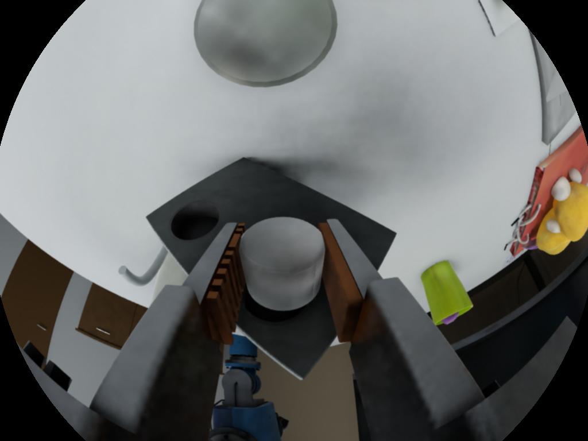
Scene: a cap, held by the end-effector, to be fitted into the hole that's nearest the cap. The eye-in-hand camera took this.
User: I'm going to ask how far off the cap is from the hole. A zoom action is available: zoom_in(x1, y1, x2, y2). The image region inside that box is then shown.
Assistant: zoom_in(210, 230, 360, 380)
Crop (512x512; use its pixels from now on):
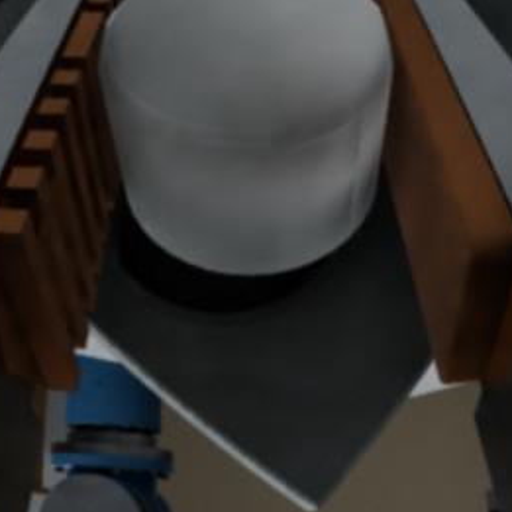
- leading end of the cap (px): [250, 168]
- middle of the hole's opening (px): [221, 196]
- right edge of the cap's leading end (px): [374, 159]
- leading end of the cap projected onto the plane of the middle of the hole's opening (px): [251, 194]
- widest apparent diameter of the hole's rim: 243 px
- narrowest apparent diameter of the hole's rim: 215 px
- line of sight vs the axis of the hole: 26°
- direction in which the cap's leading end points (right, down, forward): [-0.01, 0.83, 0.55]
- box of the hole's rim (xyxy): [101, 96, 344, 312]
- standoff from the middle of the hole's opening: 6 mm
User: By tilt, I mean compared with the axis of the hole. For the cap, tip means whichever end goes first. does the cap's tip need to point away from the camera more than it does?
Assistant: yes
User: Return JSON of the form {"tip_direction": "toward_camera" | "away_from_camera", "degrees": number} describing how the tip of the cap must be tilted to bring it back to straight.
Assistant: {"tip_direction": "away_from_camera", "degrees": 13}
